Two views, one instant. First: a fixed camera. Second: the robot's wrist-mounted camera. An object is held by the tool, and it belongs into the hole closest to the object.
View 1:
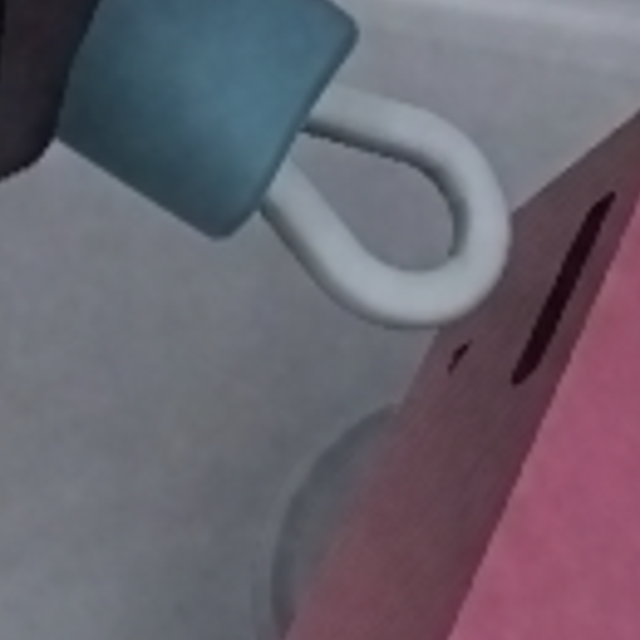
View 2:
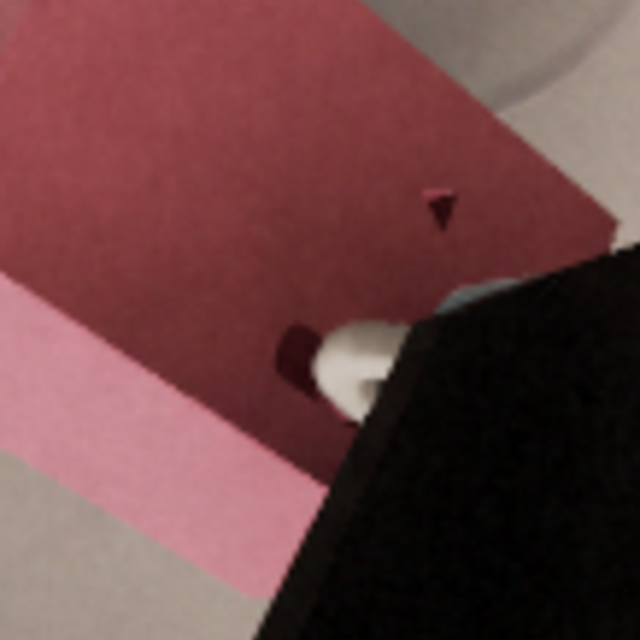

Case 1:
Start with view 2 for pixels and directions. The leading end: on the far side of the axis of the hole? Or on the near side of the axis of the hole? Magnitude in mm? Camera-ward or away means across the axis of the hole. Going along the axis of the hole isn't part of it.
Near side, 4.0 mm
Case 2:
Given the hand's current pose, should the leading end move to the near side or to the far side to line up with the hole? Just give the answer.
Far side
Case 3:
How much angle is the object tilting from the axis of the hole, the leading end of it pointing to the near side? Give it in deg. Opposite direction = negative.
-1
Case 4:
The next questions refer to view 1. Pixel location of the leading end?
[496, 279]
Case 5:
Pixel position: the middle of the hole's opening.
[563, 286]
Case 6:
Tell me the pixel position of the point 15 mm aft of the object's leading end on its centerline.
[258, 117]
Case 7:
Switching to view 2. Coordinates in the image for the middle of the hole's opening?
[360, 398]
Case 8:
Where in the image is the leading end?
[352, 398]
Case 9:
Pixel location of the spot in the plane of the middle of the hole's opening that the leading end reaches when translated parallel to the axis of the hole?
[306, 402]
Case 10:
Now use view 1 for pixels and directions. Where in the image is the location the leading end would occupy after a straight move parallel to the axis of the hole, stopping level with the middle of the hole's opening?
[560, 322]
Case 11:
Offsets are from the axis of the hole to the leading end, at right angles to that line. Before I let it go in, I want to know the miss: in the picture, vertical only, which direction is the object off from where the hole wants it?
Down
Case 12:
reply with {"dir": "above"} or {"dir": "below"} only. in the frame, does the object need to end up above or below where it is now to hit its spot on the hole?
{"dir": "above"}
